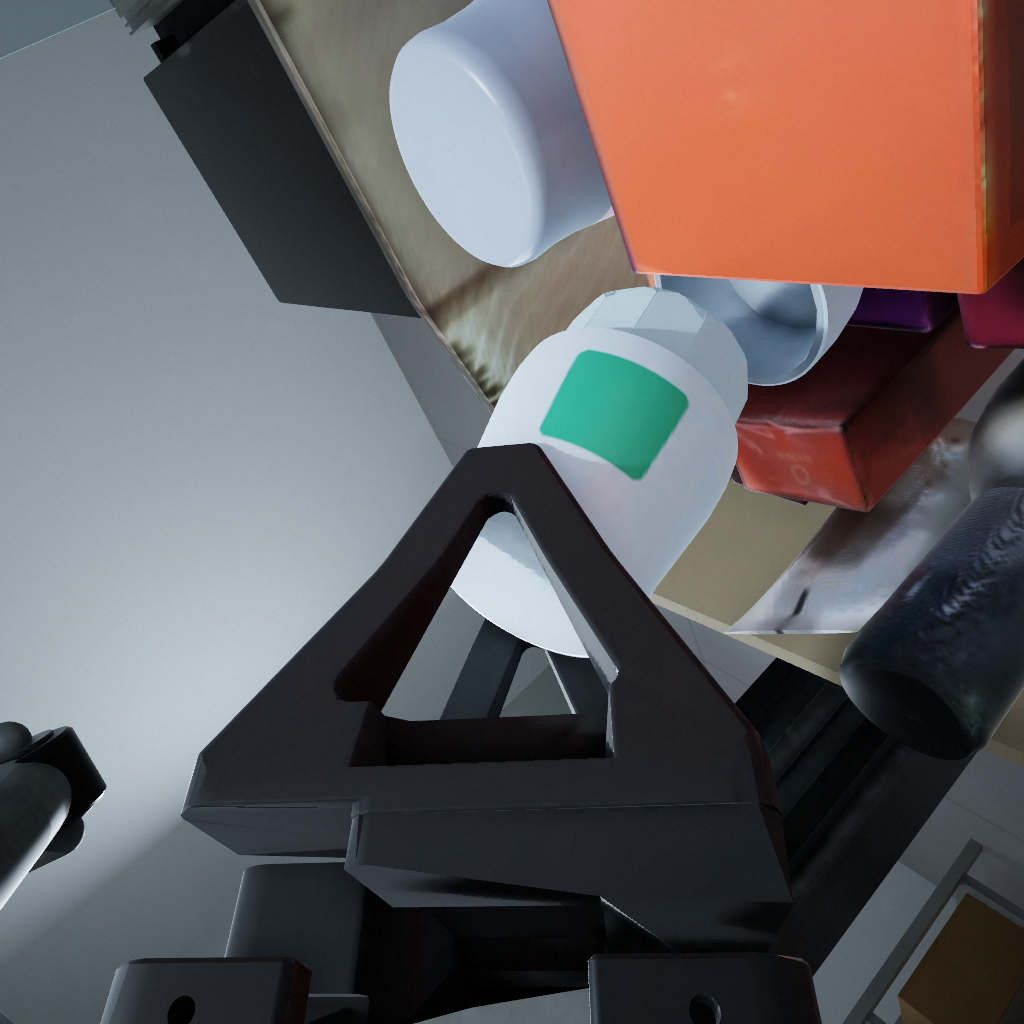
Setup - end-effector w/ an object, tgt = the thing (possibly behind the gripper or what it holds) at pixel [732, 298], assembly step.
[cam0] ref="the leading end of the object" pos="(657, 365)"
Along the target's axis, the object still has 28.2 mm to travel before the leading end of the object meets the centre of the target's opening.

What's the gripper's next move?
Tilt the object's back end 14° toward the top of the picture and 12° to the far side, pivoting on its leading end. Shift the object 0.9 mm toward the top of the picture and 2.8 mm to the near side. Then guide it straight in.
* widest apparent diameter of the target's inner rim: 188 px
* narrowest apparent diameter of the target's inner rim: 134 px
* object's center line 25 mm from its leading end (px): (616, 434)
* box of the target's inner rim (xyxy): [660, 208, 816, 377]
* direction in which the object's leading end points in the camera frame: [0.47, -0.73, 0.49]
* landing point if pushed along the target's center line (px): (728, 305)
